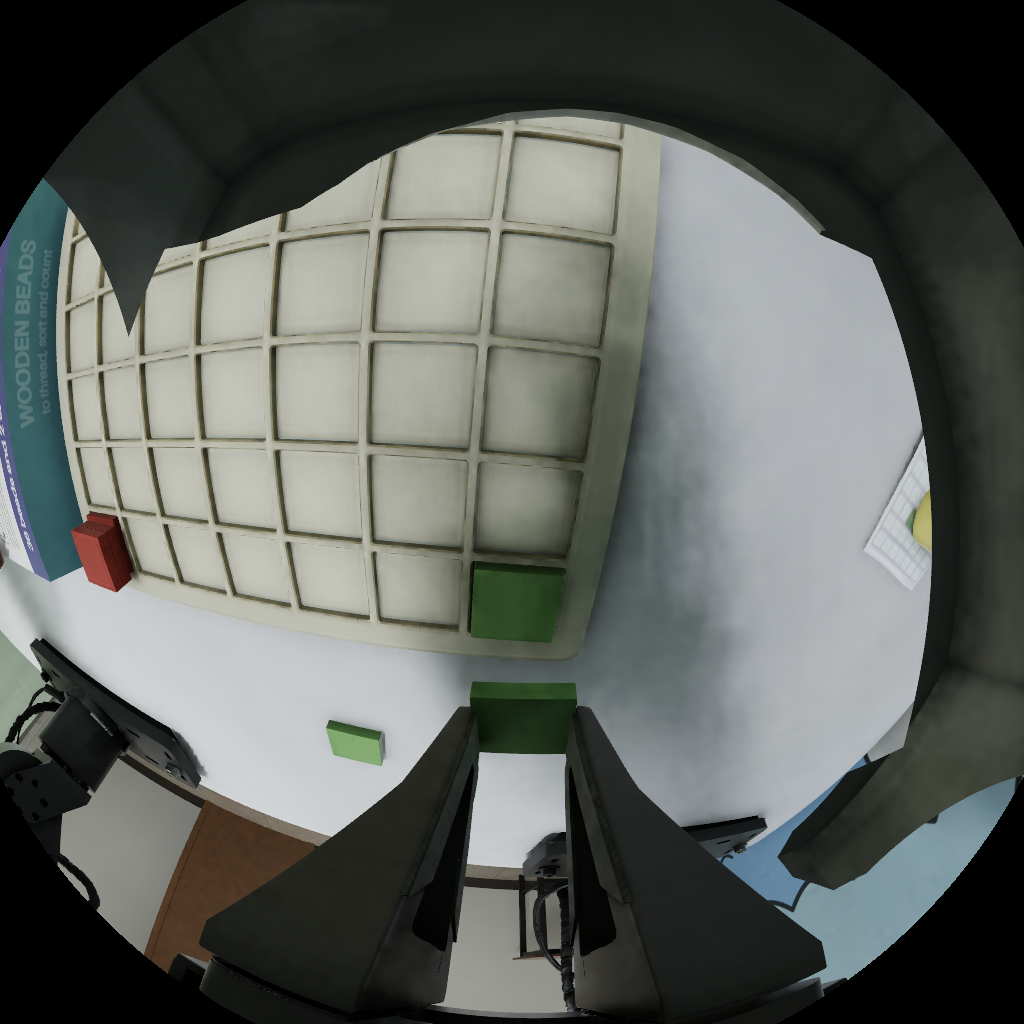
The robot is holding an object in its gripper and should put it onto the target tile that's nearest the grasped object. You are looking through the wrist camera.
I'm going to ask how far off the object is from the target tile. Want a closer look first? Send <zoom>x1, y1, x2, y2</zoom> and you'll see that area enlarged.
<zoom>370, 550, 610, 790</zoom>
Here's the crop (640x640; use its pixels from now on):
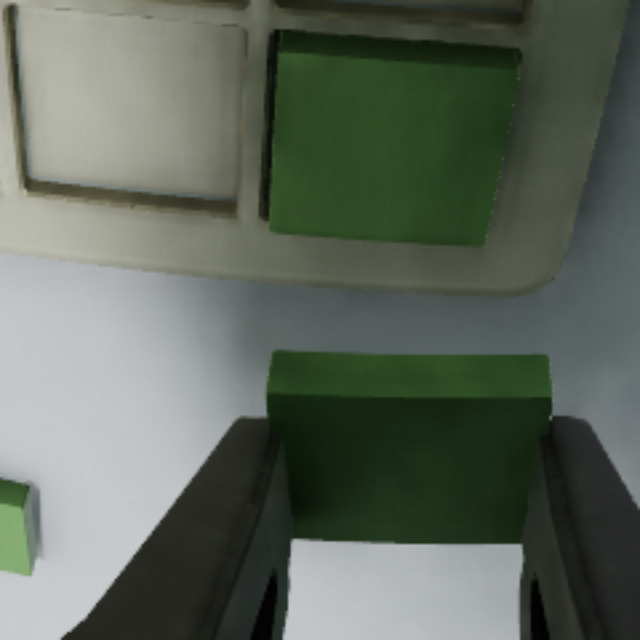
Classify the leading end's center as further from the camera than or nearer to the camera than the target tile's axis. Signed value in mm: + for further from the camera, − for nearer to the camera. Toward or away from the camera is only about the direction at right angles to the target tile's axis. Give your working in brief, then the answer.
Leading end at (409,435), target tile at (388,157)
Gap along the axis ≈ 26.6 mm
Pushed straight on, it lands at (402,255)
Its miss has a component of 97.7 px further from the camera
Scale that way ≈ 6.7 px/mm
Offset = 97.7 / 6.7 = 14.6 mm
Final answer: 14.6
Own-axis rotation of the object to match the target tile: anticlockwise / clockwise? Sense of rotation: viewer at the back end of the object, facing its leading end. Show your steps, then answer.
Across its leading end, its midline runs from (281,430) to (538,435)
Matched to the target tile, that would run from (281,422) to (536,443)
So it's rolled about 6° anticlockwise
Final answer: Clockwise
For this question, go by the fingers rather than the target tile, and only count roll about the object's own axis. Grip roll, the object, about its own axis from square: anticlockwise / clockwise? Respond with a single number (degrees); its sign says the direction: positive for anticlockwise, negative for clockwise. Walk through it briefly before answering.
Across its leading end, its midline runs from (281,430) to (538,435)
Square in the fingers, that would run from (281,429) to (538,436)
So it's rolled about 1° anticlockwise
Final answer: 1
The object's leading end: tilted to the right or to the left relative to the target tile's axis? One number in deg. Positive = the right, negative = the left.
3
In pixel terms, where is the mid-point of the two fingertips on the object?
(409,455)
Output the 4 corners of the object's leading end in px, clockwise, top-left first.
(271,348), (550,352), (528,503), (290,499)
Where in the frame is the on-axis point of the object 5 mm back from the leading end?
(408,475)
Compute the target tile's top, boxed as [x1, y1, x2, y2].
[267, 50, 522, 249]
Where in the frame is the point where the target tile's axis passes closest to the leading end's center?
(392,338)
